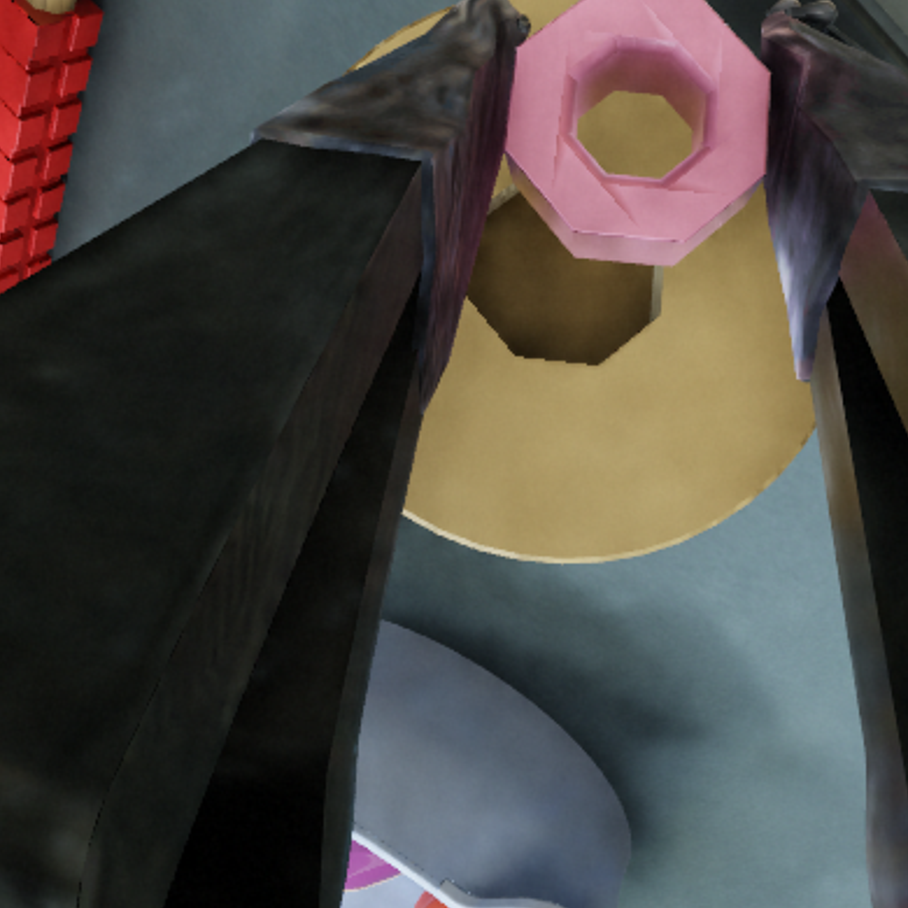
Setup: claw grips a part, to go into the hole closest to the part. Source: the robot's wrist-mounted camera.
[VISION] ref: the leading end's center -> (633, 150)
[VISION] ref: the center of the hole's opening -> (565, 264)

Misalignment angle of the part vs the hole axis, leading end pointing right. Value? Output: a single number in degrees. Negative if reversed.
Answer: 5

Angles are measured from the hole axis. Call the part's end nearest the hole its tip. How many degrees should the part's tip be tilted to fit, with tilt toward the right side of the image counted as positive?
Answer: -5°

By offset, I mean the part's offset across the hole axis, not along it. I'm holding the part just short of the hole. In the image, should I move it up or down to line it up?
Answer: down

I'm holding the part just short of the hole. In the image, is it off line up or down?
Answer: up

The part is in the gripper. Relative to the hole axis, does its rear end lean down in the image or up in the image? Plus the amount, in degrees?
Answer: Down, 1 degree

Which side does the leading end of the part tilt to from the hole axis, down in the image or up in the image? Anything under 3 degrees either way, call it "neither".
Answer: neither

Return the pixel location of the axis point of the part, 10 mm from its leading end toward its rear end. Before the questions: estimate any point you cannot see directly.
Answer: (637, 120)

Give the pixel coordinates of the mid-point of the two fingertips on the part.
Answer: (641, 33)

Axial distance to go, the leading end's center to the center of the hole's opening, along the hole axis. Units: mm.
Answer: Can't tell exactly from nearly end-on: probably 22 to 35 mm. A side view would help.

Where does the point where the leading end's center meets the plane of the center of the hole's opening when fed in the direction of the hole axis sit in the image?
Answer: (602, 206)
